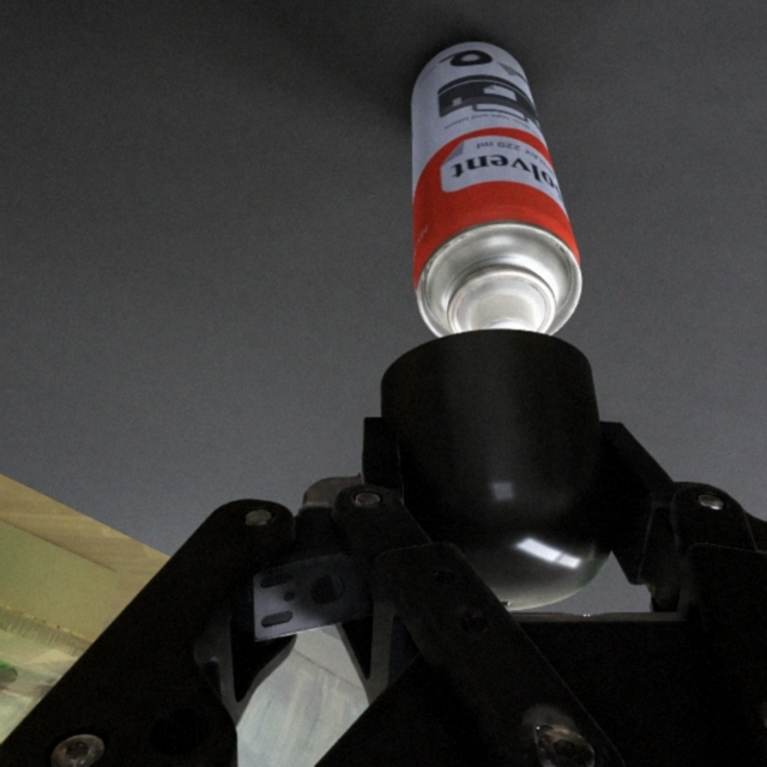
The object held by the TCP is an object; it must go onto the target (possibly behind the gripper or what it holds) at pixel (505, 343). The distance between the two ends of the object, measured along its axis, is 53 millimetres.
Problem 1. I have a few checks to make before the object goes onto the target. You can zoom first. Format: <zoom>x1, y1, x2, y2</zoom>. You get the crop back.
<zoom>260, 220, 710, 670</zoom>
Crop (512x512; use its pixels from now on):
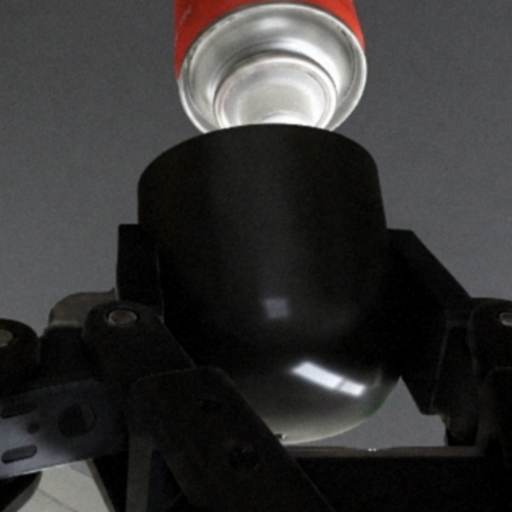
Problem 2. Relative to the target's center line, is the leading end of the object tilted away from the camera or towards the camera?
Towards
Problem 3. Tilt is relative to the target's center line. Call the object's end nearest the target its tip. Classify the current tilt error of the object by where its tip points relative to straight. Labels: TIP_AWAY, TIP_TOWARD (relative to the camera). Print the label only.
TIP_TOWARD
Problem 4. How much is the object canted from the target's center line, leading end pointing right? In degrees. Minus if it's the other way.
+1.5
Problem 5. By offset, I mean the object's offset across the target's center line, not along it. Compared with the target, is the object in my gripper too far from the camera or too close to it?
It's too close to the camera.
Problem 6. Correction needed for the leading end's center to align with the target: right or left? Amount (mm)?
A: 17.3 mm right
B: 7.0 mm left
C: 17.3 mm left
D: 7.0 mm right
D
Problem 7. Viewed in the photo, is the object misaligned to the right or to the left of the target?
Left
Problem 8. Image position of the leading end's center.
(255, 188)
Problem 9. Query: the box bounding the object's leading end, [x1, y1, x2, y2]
[137, 122, 377, 239]
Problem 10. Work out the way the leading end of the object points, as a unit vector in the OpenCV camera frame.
[-0.01, -0.87, 0.49]
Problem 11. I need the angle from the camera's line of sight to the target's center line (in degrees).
42.7
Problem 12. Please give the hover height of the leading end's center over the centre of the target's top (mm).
26.2
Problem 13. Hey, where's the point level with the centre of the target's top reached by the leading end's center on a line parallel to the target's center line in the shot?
(247, 111)
